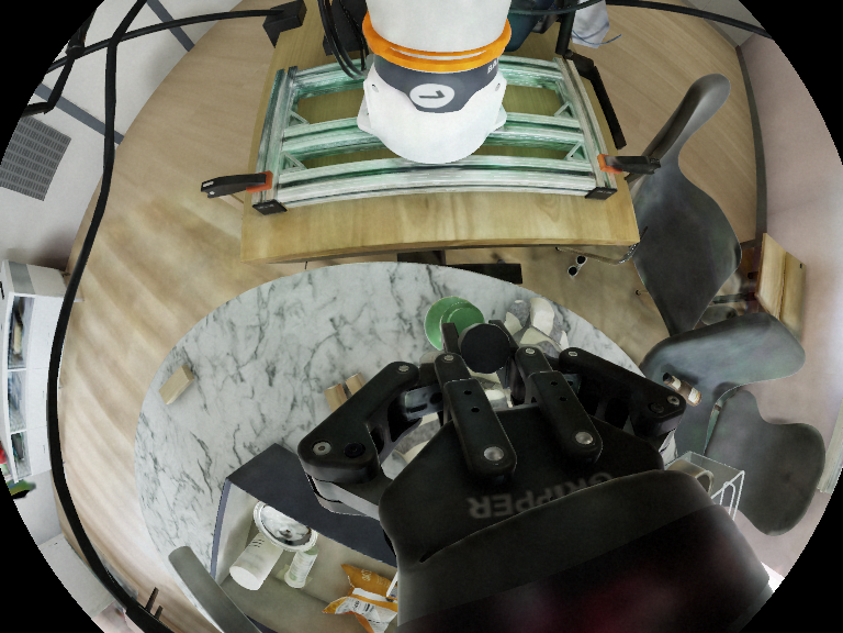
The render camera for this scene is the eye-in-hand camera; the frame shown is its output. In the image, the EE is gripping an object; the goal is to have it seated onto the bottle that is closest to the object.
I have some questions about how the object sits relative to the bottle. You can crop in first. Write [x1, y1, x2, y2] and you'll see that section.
[430, 300, 560, 430]
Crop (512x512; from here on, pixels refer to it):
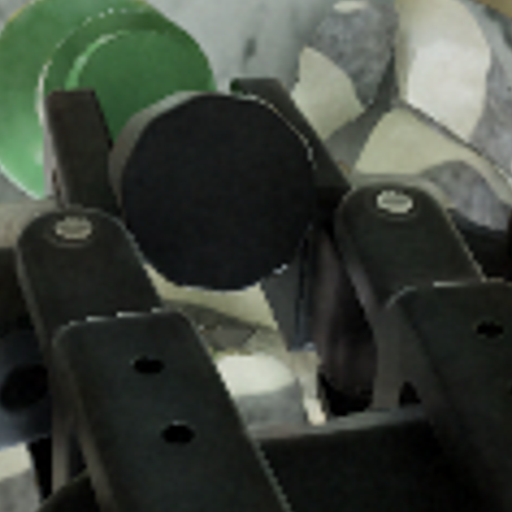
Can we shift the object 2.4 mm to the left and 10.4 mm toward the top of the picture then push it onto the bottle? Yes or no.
Yes. It's already straight, so go ahead.
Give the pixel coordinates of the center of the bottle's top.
(143, 98)
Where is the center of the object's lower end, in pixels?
(195, 185)
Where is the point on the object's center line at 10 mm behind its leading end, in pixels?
(211, 192)
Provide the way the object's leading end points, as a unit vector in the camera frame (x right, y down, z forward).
[0.00, 0.02, 1.00]
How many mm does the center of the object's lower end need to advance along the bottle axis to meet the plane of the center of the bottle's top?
Can't tell exactly when looking along the axis: probably 23 to 42 mm. A side view would help.
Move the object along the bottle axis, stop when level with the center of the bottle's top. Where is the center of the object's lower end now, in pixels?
(159, 170)
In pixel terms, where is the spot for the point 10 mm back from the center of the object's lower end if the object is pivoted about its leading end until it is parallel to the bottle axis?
(210, 191)
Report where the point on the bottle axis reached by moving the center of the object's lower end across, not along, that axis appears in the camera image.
(176, 99)
